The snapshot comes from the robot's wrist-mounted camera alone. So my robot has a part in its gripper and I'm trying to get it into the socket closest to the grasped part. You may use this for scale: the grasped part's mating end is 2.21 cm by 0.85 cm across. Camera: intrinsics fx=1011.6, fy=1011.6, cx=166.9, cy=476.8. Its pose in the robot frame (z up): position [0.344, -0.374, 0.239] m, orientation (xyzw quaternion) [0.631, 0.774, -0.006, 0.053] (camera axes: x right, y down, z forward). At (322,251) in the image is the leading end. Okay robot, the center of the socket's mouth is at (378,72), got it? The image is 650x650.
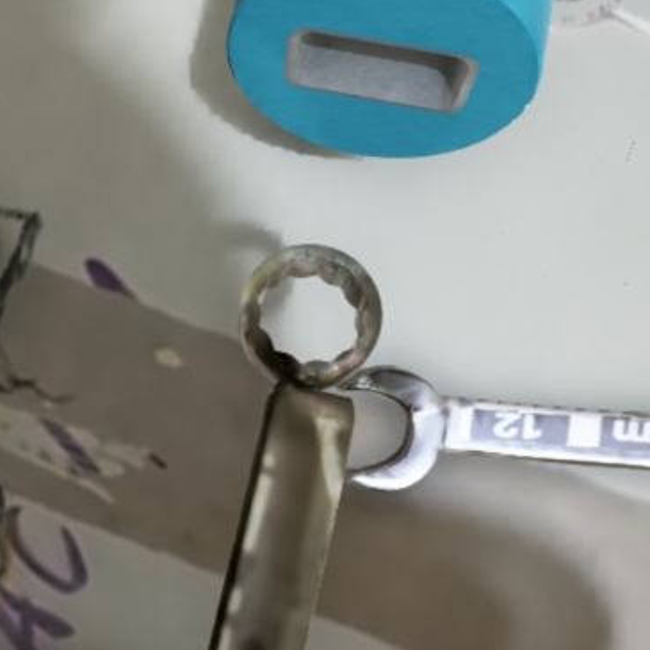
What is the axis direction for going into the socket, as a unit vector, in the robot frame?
[-0.96, 0.00, -0.29]
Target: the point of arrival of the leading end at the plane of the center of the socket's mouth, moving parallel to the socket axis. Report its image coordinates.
(357,76)
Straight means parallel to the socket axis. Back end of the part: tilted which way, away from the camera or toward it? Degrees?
Away from the camera, 4°
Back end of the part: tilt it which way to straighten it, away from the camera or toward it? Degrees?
Toward the camera, 4°
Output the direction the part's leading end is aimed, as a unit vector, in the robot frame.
[-0.98, 0.01, -0.22]
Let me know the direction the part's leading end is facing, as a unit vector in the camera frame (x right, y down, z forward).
[0.22, -0.97, 0.14]
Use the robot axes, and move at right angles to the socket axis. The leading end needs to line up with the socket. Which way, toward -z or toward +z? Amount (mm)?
+z, 1.9 mm
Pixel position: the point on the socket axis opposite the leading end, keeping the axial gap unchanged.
(343,249)
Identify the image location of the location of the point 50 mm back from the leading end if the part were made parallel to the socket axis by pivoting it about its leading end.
(260,558)
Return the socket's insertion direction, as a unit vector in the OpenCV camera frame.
[0.22, -0.95, 0.22]
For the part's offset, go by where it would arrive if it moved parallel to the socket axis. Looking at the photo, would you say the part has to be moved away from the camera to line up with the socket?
No
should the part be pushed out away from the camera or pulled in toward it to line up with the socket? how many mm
pulled in toward the camera, 1.9 mm
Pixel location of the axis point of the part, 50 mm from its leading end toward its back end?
(256,560)
